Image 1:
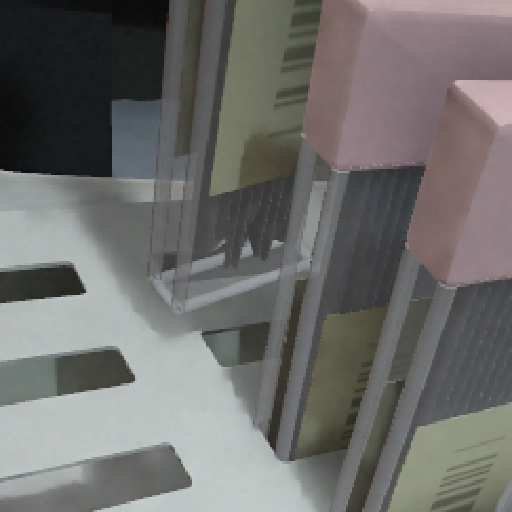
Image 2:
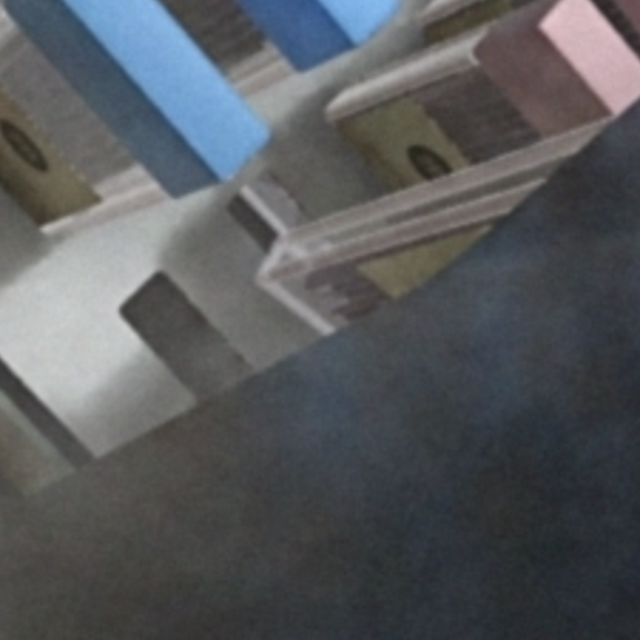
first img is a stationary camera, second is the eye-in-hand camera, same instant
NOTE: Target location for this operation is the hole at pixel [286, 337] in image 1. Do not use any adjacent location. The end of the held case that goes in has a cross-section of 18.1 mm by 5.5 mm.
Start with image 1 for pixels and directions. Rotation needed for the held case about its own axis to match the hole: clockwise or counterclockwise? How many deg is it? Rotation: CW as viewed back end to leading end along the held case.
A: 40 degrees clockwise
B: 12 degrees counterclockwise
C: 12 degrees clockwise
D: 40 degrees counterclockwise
C

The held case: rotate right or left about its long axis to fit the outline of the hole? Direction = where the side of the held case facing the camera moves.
left

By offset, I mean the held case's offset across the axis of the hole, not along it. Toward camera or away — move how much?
1 mm toward the camera.

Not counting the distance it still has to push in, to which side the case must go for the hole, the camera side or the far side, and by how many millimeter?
To the camera side, 1 mm.

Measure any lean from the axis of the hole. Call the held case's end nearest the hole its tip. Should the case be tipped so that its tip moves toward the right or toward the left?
Its tip should move toward the right.

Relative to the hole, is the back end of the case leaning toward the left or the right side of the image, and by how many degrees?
Toward the right side, 3 degrees

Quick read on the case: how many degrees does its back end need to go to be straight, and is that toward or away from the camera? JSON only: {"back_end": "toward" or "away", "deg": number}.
{"back_end": "away", "deg": 10}

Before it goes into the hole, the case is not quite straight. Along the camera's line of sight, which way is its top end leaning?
Toward the camera

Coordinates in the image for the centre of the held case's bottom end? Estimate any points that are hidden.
x=237, y=274

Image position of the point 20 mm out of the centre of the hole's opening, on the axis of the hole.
x=317, y=167

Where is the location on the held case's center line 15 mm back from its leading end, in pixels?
x=261, y=153

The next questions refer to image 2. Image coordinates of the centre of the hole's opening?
x=305, y=255

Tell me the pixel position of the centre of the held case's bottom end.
x=337, y=315

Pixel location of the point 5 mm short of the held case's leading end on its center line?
x=367, y=307

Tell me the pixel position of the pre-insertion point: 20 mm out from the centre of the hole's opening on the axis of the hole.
x=398, y=236

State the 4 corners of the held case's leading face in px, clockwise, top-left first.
x=277, y=232, x=419, y=347, x=395, y=396, x=248, y=281

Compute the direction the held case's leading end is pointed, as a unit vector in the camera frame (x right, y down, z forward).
[-0.59, 0.21, 0.78]

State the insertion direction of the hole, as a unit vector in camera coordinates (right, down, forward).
[-0.46, 0.12, 0.88]

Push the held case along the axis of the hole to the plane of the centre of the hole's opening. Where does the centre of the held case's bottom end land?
x=310, y=318

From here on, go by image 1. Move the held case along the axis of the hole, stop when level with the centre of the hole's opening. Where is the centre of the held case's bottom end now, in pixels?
x=232, y=321

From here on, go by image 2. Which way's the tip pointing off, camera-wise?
Toward the camera.

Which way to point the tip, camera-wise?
Away from the camera.
